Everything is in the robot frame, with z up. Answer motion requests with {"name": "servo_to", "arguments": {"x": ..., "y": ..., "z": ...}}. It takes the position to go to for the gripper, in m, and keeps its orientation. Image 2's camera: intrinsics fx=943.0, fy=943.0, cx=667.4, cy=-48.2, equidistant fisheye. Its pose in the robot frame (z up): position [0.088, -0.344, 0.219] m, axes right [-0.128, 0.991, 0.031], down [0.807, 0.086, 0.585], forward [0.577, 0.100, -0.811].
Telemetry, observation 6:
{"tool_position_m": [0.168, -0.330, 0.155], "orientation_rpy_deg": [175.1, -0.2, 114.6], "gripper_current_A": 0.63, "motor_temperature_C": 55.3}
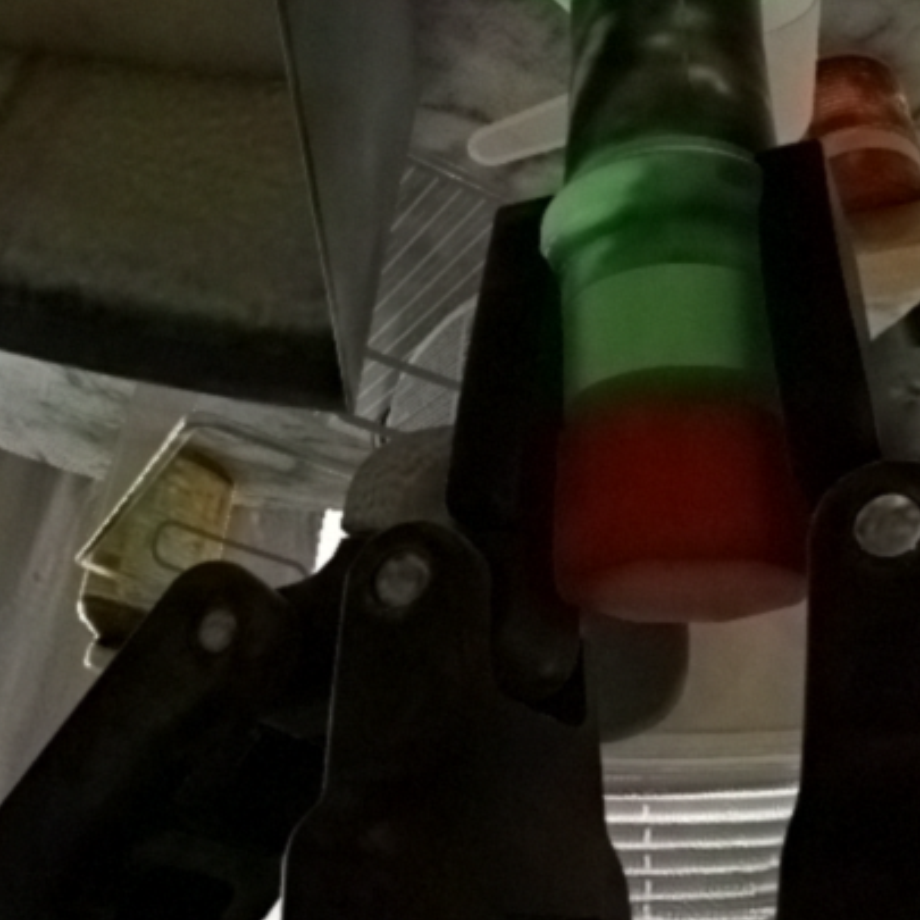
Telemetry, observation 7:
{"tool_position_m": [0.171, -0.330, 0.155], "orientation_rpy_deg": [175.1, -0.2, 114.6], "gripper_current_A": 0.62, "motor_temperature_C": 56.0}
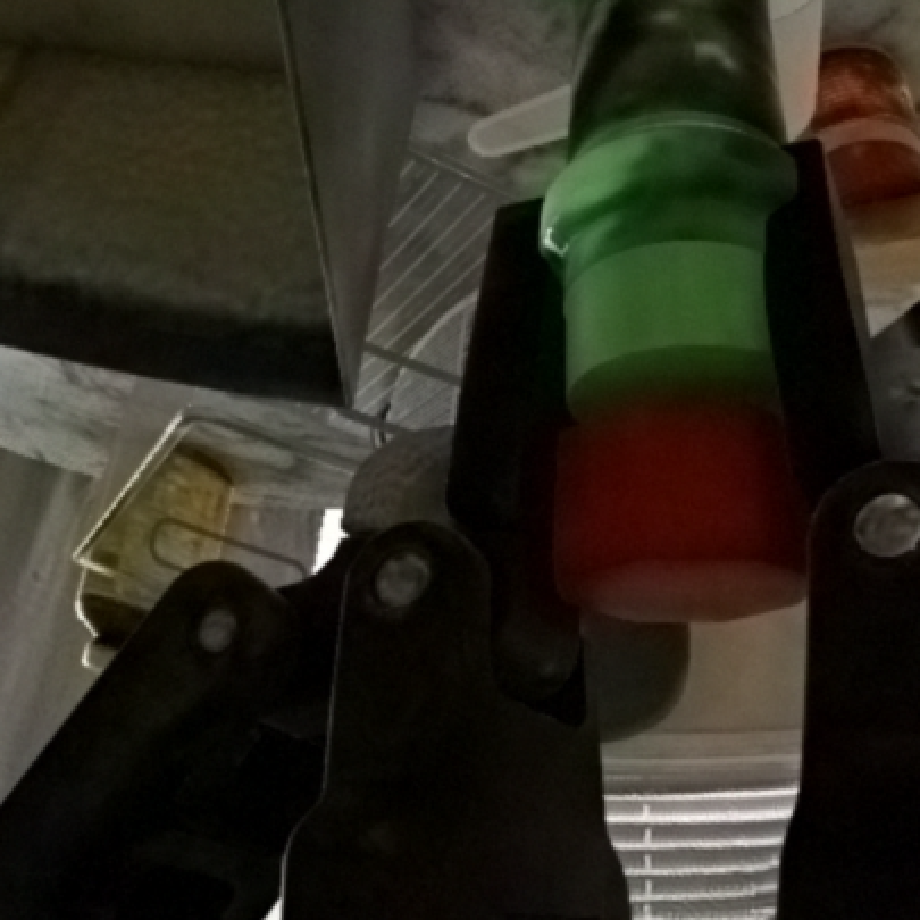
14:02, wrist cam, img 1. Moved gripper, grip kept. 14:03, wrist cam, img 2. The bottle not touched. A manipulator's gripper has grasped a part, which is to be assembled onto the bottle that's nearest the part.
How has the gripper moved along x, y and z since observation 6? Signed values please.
[0.003, 0.000, 0.000]
